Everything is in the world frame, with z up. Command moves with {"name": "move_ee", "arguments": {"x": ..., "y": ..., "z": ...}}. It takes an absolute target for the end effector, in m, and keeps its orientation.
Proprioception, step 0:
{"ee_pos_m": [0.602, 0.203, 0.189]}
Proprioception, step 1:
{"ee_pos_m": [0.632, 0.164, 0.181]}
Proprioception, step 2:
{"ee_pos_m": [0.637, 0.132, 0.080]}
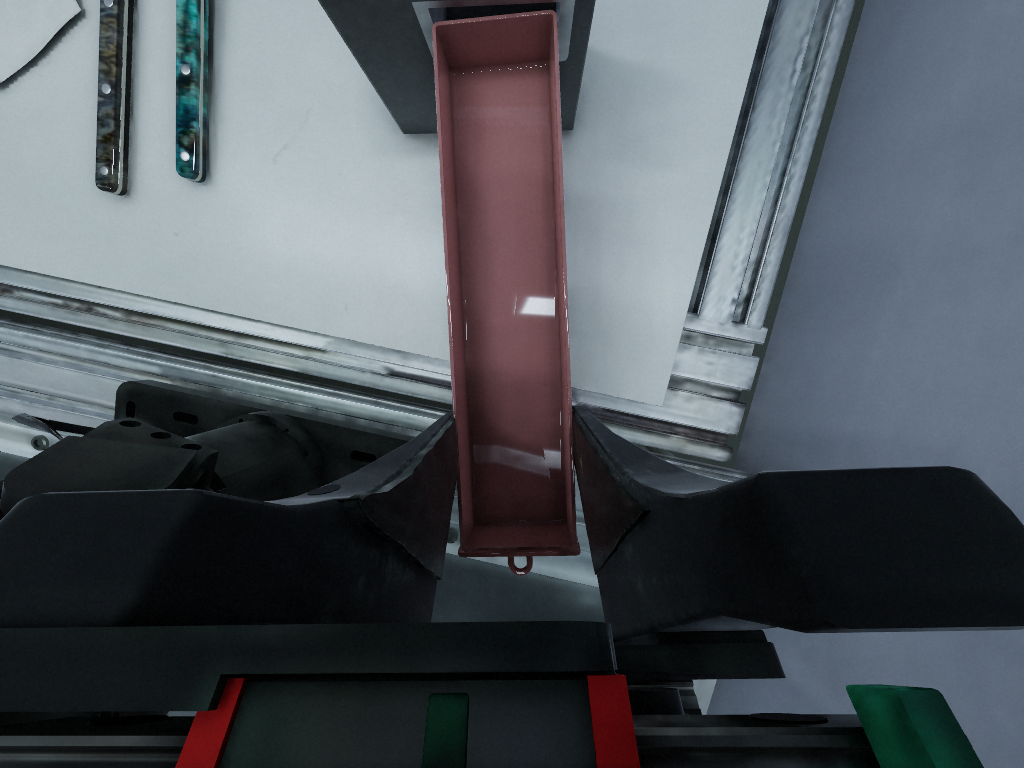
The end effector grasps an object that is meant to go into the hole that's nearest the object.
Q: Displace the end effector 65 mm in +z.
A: {"name": "move_ee", "arguments": {"x": 0.637, "y": 0.132, "z": 0.145}}
